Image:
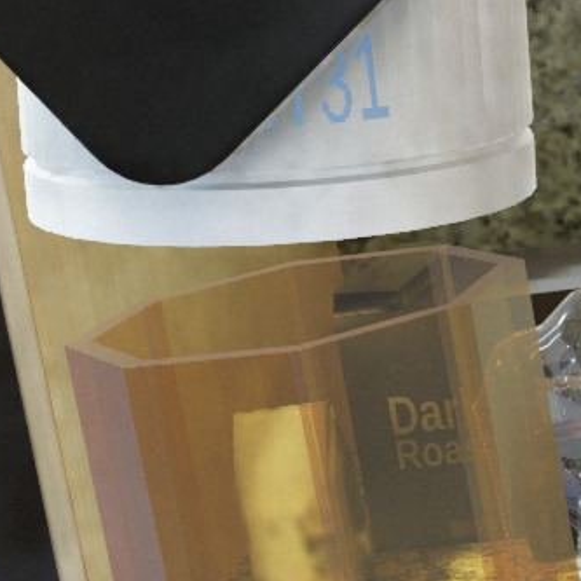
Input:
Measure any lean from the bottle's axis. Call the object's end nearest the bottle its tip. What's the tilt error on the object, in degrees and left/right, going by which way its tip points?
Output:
6° left
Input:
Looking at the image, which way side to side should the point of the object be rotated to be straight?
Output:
Right
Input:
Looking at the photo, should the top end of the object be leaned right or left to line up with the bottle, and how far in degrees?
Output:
Left, 6°
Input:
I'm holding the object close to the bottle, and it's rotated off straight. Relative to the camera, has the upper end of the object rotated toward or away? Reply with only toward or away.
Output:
toward
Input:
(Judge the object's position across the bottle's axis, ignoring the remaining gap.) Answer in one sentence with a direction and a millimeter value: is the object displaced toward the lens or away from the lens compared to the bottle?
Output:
It is displaced 9 mm away from the lens.
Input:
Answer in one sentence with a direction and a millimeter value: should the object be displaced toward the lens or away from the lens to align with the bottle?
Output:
It should be displaced 9 mm toward the lens.
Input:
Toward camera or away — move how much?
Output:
9 mm toward the camera.
